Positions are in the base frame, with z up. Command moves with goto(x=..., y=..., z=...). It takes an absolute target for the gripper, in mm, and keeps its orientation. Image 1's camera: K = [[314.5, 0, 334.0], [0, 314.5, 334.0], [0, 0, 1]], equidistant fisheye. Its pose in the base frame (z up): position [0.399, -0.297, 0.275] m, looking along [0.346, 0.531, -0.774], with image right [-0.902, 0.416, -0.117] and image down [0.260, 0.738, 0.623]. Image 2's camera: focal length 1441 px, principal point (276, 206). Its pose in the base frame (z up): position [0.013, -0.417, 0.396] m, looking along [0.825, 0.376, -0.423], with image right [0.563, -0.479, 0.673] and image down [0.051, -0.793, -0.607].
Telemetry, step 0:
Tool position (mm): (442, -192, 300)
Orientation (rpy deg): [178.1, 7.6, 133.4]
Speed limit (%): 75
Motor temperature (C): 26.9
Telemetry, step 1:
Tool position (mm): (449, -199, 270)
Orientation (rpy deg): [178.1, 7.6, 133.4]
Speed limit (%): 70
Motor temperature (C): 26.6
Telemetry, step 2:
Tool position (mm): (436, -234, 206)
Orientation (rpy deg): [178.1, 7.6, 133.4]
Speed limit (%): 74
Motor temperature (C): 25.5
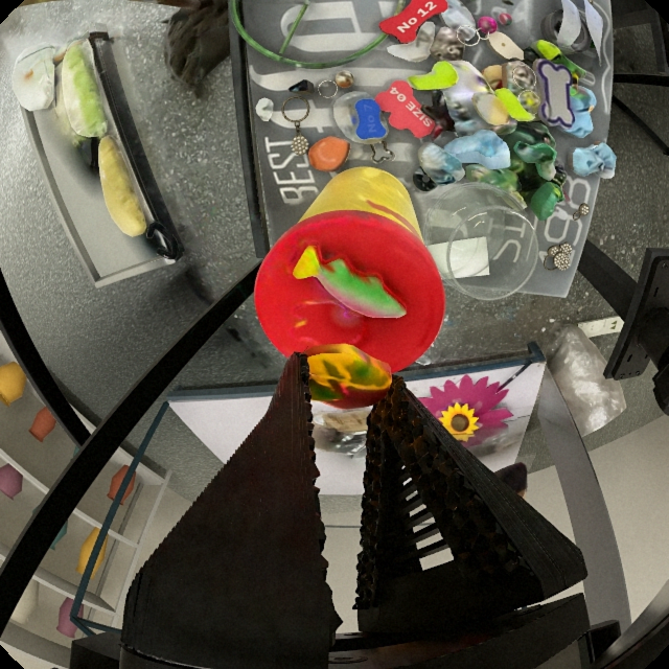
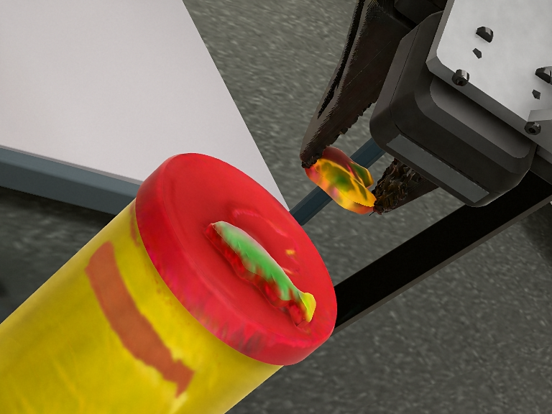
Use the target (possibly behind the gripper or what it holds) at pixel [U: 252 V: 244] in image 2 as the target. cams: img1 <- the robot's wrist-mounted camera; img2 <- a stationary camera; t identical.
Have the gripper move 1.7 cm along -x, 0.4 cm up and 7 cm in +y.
goto(x=419, y=-164, z=210)

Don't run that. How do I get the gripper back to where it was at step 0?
goto(x=442, y=-192, z=300)

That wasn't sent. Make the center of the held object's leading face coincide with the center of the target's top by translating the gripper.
goto(x=441, y=-228, z=162)
